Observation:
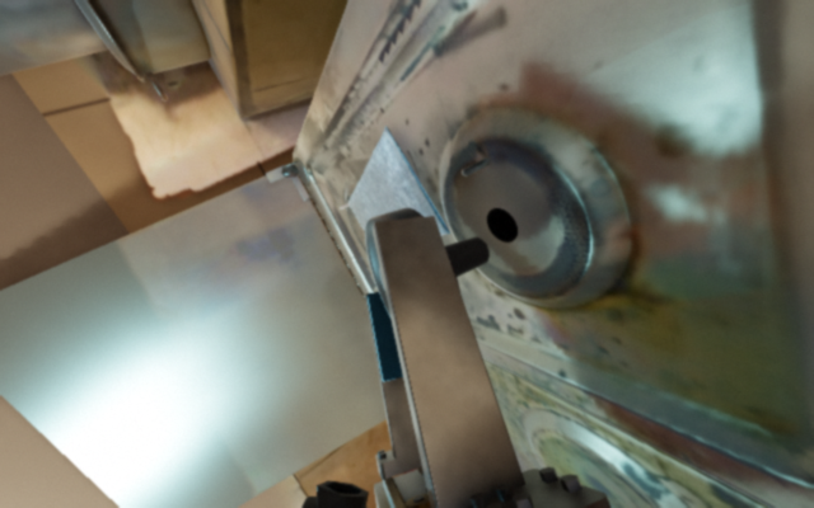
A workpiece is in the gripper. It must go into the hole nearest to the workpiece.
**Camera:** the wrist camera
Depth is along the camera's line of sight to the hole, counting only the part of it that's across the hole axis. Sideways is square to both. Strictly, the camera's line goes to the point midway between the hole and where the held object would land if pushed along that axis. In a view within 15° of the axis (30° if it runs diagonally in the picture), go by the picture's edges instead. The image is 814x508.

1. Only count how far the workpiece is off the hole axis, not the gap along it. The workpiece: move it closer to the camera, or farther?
Farther
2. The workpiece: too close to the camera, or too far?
Too close
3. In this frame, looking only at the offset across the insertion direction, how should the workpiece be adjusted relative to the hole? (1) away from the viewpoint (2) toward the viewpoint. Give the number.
1
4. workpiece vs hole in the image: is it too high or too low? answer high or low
low
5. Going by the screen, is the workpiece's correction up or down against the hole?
The correction is up on the screen.
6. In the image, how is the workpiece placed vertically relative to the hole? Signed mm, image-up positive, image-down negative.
-4.6 mm
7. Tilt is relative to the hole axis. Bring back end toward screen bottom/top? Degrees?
Toward screen bottom, 11°
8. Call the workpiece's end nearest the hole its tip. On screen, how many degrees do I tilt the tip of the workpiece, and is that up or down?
11°, up
